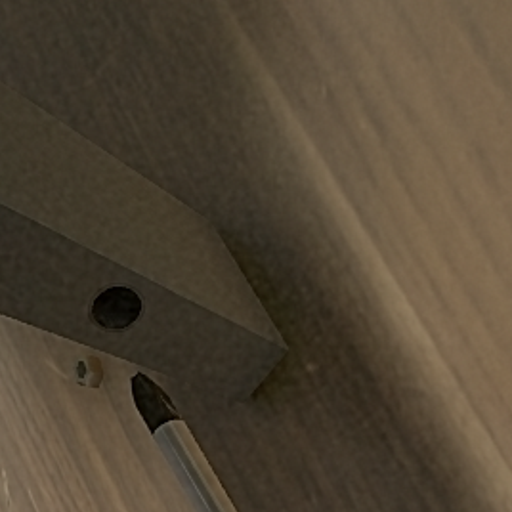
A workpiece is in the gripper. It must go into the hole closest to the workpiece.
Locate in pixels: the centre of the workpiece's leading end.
[137, 376]
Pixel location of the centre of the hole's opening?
[117, 308]
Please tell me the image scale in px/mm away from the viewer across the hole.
4.5
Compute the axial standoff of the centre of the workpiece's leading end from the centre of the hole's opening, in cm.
2.0 cm
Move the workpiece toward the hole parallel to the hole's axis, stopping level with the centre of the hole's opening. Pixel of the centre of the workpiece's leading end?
[90, 291]
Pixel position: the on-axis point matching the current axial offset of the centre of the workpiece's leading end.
[163, 390]
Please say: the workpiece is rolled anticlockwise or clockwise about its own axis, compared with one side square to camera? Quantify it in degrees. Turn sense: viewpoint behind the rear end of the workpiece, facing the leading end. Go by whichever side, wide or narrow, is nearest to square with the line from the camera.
Anticlockwise, 20 deg
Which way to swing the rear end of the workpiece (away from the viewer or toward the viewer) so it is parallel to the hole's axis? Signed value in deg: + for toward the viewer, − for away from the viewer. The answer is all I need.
9
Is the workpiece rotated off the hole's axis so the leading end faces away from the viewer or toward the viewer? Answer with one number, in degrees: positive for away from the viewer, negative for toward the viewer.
-9
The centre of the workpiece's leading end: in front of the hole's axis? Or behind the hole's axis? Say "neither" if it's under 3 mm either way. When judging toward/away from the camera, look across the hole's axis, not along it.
In front
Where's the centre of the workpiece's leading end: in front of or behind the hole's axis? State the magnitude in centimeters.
In front, 0.6 cm
